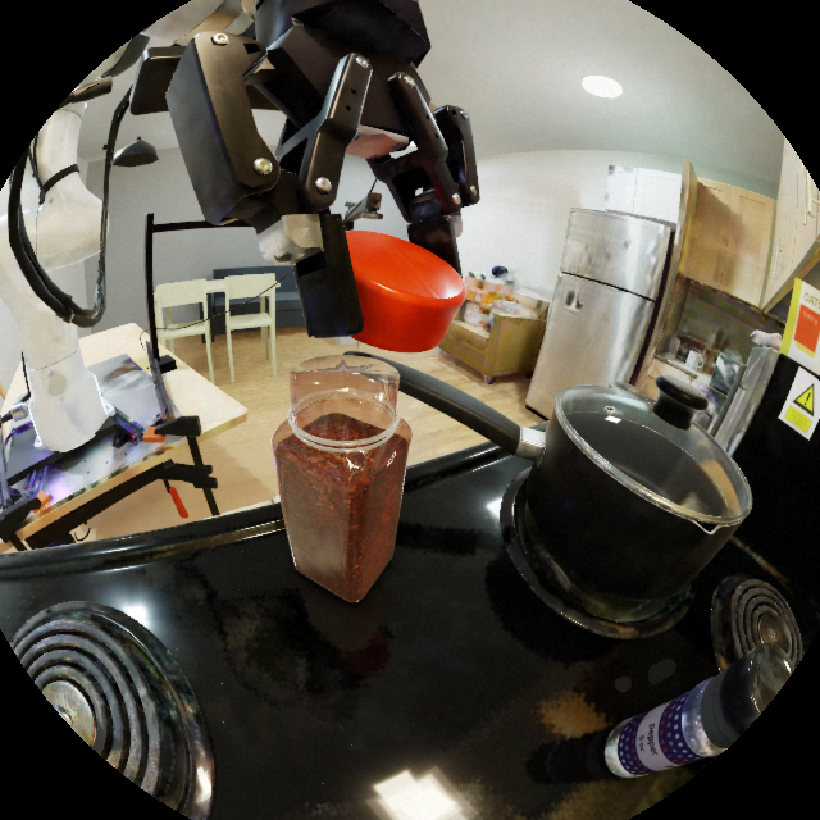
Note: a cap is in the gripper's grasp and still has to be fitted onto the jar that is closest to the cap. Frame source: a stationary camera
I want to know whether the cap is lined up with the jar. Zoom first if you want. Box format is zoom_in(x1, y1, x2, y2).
zoom_in(200, 220, 490, 510)
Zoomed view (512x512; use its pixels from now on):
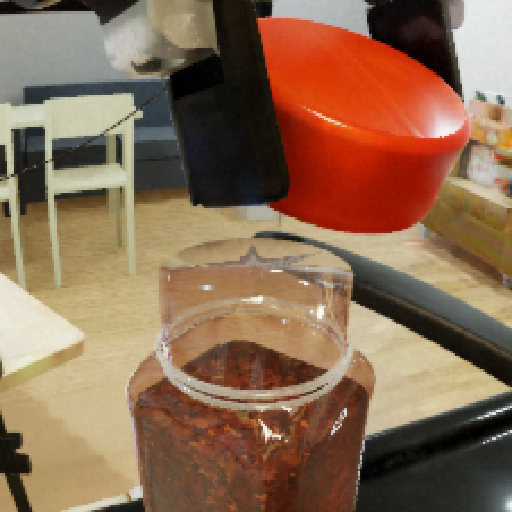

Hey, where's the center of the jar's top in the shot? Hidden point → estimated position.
[256, 268]

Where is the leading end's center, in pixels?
[320, 152]

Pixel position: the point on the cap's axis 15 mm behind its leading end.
[344, 96]

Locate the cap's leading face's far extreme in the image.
[329, 101]

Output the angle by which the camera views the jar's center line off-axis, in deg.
68

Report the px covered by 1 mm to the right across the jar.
3.9

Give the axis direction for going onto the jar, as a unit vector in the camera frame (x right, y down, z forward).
[-0.12, 0.87, 0.47]

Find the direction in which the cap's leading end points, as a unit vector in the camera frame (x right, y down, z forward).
[-0.38, 0.62, 0.69]

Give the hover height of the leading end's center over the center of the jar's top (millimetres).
32

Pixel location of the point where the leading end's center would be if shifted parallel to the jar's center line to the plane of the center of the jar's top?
[308, 282]

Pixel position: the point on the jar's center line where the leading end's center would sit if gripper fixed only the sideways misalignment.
[263, 142]

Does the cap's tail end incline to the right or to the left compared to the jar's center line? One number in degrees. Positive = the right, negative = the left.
13

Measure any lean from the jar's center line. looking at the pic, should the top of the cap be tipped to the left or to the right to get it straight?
left

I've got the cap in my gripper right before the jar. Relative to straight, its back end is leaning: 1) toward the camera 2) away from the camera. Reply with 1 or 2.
1

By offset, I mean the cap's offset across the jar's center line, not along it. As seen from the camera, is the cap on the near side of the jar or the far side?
near

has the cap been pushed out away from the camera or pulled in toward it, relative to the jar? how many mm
pulled in toward the camera, 7 mm
